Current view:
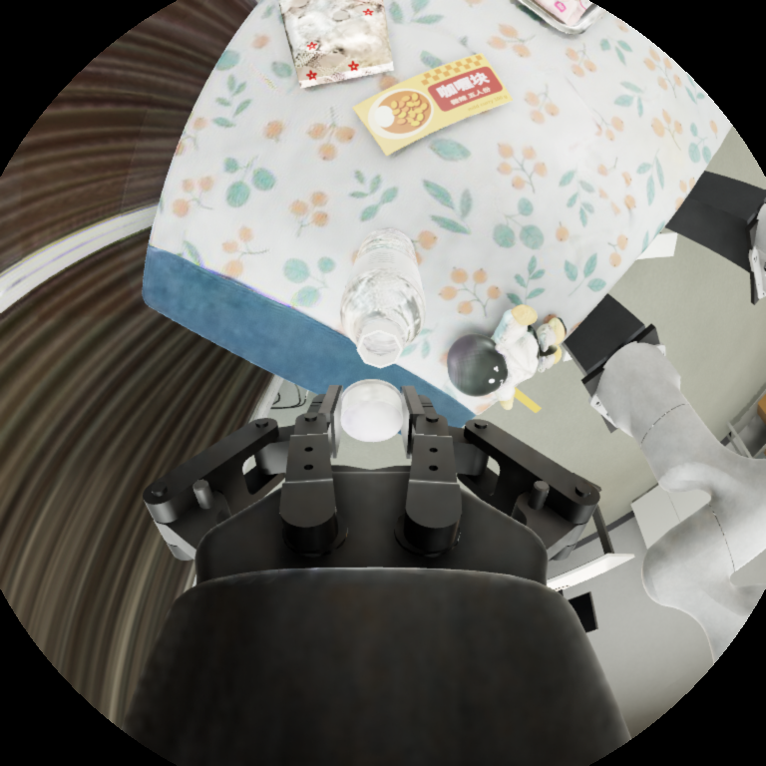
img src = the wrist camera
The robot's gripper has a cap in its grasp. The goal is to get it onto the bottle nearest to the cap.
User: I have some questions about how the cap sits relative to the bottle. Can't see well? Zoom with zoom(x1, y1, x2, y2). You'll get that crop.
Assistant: zoom(290, 300, 440, 450)
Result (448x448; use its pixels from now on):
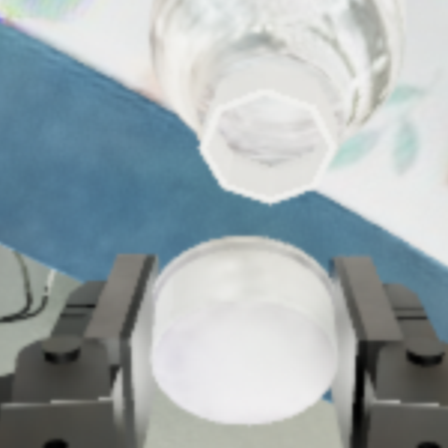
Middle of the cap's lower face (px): (244, 307)
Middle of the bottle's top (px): (267, 148)
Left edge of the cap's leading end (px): (151, 303)
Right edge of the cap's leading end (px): (336, 311)
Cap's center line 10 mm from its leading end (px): (244, 350)
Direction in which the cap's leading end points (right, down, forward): [-0.03, -0.64, 0.77]
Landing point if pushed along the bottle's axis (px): (254, 198)

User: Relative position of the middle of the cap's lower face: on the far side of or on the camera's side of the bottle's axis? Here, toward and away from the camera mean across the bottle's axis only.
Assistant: Far side
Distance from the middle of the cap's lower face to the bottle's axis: 1.2 cm
